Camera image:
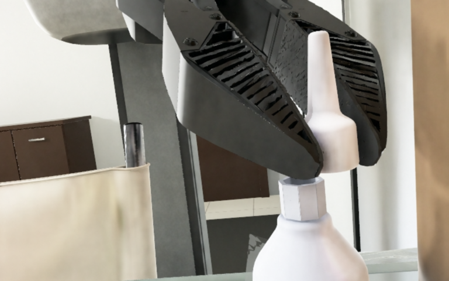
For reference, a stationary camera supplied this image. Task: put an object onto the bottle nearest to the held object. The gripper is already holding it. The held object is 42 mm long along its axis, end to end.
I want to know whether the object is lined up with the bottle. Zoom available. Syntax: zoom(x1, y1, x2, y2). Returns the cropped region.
zoom(189, 10, 449, 270)
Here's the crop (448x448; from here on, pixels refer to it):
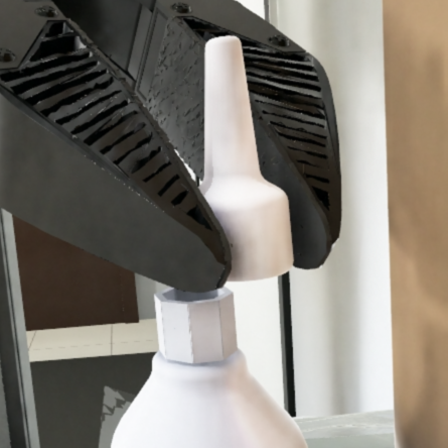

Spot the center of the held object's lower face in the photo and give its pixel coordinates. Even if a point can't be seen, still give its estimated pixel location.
[238, 270]

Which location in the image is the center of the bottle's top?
[192, 293]

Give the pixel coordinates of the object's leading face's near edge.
[241, 283]

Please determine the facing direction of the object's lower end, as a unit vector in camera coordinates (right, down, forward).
[0.11, 0.98, 0.14]

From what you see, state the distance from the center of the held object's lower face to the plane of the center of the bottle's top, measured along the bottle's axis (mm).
4

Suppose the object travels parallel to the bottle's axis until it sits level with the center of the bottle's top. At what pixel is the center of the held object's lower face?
[240, 290]

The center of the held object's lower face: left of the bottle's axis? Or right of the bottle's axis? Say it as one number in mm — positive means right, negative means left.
+9

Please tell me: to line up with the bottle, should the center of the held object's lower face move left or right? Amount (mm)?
9 mm left
